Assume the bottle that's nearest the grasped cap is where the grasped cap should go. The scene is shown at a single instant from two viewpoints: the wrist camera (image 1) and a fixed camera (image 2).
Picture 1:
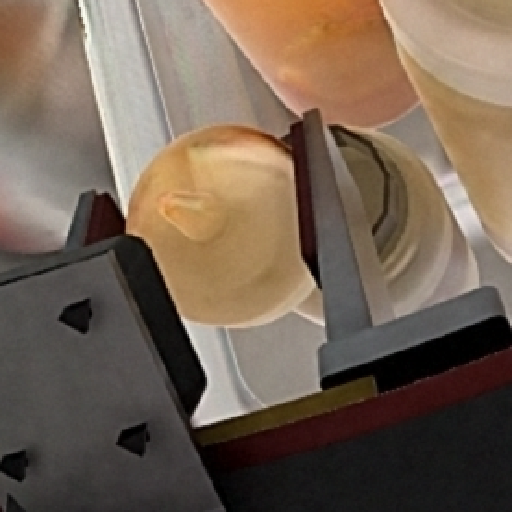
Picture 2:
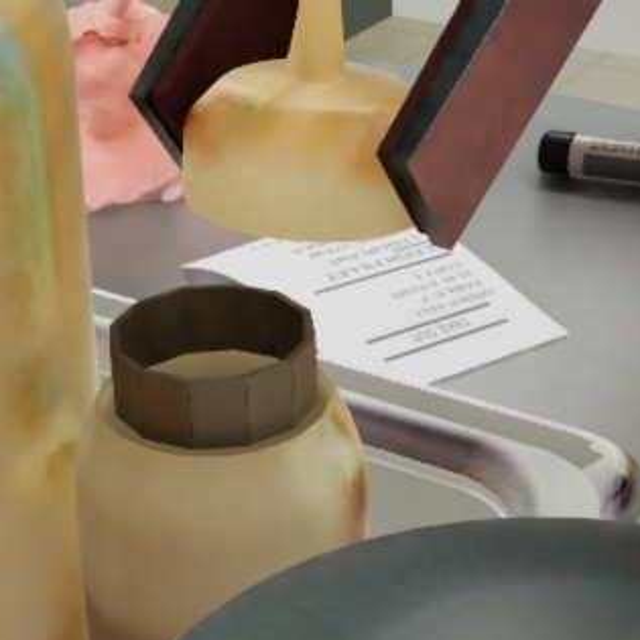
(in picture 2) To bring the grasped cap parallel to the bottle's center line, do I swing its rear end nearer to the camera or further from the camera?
Nearer
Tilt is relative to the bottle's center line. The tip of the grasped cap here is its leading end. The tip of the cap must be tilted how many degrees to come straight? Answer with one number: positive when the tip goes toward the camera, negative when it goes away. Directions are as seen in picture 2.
-3.6°
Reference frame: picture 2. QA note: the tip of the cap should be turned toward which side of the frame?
Right
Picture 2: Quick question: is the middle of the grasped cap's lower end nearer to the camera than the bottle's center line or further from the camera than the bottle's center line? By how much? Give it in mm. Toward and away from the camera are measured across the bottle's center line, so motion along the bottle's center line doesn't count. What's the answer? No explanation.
Nearer, 0.2 mm
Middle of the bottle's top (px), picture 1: (315, 195)
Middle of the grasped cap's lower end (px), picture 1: (239, 231)
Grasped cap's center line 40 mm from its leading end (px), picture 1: (167, 203)
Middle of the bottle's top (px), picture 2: (211, 330)
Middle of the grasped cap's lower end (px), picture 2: (308, 198)
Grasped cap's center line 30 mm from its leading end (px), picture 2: (318, 21)
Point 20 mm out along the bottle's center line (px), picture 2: (205, 225)
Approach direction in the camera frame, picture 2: [0.05, 0.86, 0.50]
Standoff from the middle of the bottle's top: 24.1 mm
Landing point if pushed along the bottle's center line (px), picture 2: (311, 326)
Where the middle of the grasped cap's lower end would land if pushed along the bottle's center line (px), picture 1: (272, 253)
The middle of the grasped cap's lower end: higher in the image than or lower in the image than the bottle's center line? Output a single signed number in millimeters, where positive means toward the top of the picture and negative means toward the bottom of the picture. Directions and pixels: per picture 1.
-13.4
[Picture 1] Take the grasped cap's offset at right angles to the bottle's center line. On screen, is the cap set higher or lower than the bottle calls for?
lower
